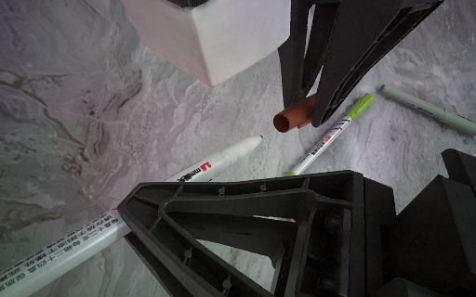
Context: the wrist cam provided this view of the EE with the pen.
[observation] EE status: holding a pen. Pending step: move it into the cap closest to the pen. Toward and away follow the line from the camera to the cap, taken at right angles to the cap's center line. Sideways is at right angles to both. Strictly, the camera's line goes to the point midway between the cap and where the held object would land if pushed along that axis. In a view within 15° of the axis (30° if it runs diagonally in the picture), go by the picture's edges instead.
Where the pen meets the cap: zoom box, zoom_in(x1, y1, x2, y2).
zoom_in(220, 70, 320, 170)
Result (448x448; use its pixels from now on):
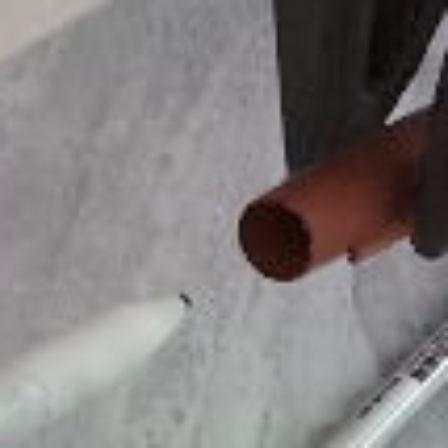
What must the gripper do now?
Move the pen 9.8 mm toward the camera. Then push it straight in.
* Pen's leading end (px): (187, 299)
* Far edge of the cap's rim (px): (248, 255)
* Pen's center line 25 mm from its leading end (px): (43, 385)
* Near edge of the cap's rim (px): (303, 223)
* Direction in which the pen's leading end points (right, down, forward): [0.66, -0.39, 0.64]
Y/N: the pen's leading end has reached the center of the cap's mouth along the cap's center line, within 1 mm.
No
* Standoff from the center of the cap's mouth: 7.4 mm
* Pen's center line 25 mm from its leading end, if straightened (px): (43, 383)
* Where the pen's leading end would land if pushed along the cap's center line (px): (224, 278)
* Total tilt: 0.6 degrees
